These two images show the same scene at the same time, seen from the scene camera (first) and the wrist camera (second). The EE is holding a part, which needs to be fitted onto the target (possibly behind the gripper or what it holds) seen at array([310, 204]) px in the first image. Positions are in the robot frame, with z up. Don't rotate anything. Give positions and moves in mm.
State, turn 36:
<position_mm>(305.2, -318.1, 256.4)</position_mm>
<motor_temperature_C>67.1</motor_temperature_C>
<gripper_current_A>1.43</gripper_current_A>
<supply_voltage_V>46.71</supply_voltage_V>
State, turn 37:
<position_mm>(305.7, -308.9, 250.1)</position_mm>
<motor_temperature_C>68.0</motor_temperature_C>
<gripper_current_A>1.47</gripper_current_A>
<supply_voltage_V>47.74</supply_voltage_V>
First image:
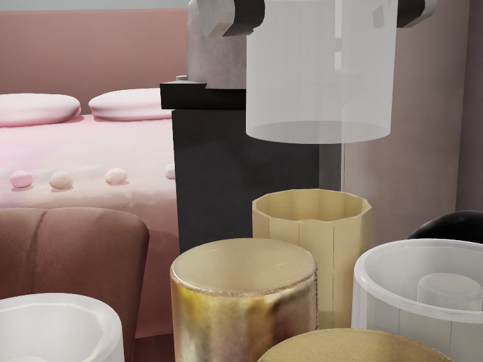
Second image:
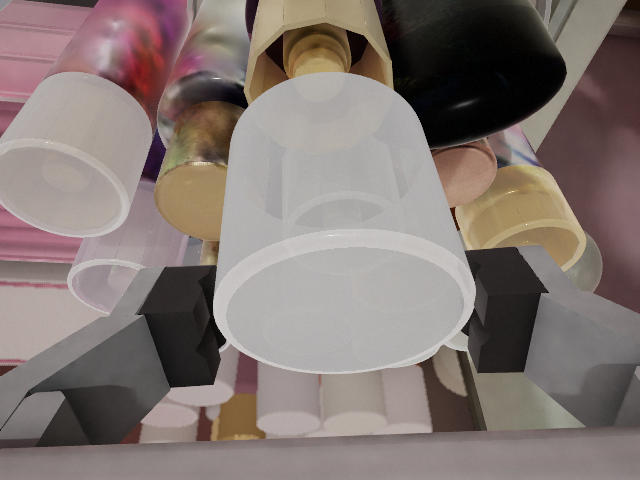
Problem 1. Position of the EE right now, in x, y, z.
(305.7, -308.9, 250.1)

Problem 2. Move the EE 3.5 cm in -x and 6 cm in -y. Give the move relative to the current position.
(-35.0, -60.0, 0.0)
